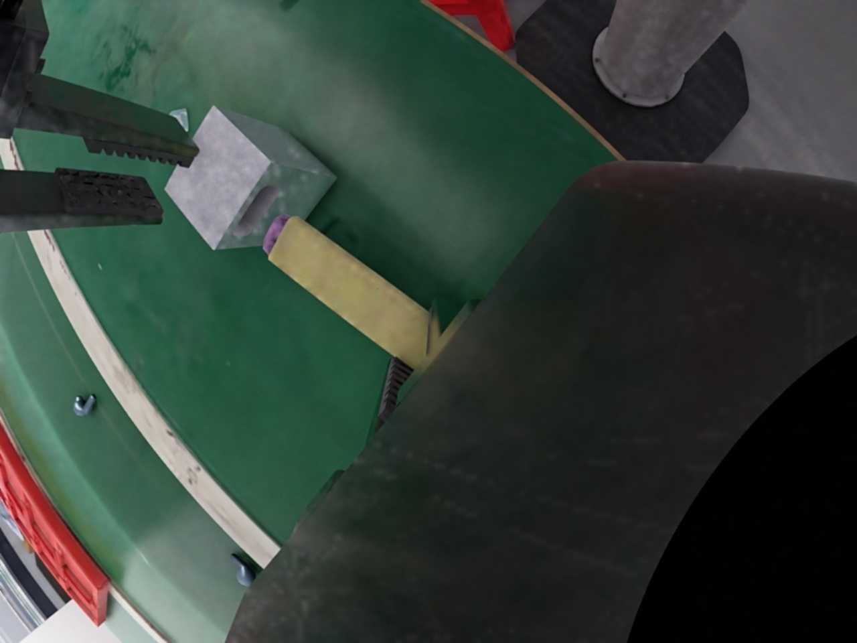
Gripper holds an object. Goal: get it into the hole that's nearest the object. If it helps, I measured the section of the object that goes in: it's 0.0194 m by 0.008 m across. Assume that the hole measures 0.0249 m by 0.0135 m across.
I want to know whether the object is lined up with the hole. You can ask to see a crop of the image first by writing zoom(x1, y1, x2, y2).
zoom(190, 80, 470, 360)
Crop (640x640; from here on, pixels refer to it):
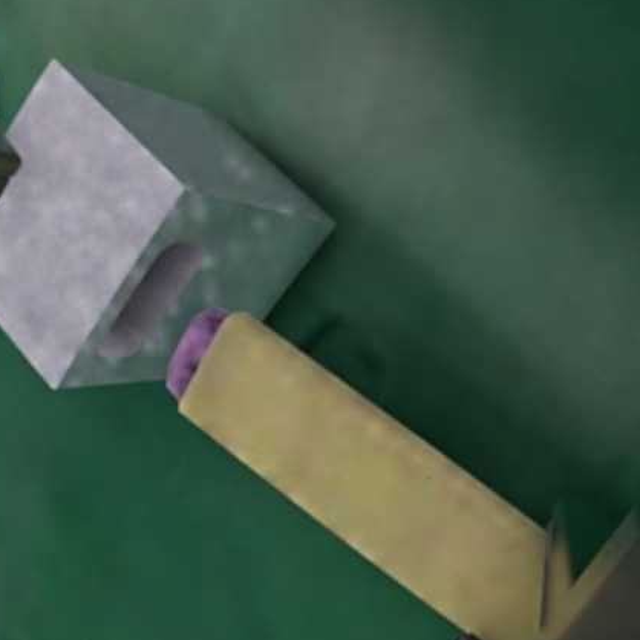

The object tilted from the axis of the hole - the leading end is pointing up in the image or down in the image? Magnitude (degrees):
down, 8 degrees

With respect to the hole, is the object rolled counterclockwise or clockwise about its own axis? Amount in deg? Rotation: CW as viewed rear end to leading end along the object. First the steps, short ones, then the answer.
Across its leading end, its midline runs from [166, 381] to [208, 302]
Matched to the hole, that would run from [166, 381] to [208, 302]
So it's rolled about 0°
Answer: 0 degrees

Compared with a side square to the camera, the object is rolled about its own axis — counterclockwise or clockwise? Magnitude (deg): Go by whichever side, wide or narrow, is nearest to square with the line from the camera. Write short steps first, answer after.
Across its leading end, its midline runs from [166, 381] to [208, 302]
Square to the camera, that would run from [158, 380] to [215, 304]
So it's rolled about 21° counterclockwise
Answer: counterclockwise, 21 degrees

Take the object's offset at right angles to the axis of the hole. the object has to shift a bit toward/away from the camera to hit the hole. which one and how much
away, 1.8 mm

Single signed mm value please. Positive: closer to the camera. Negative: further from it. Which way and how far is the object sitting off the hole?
1.8
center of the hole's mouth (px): [151, 301]
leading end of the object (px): [187, 342]
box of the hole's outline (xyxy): [98, 242, 205, 357]
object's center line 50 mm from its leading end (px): [425, 522]
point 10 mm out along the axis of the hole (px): [186, 338]
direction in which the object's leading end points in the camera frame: [-0.80, -0.59, 0.02]
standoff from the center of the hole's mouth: 11.5 mm
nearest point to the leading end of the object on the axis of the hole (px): [191, 344]
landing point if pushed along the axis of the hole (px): [146, 299]
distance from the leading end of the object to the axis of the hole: 1.8 mm
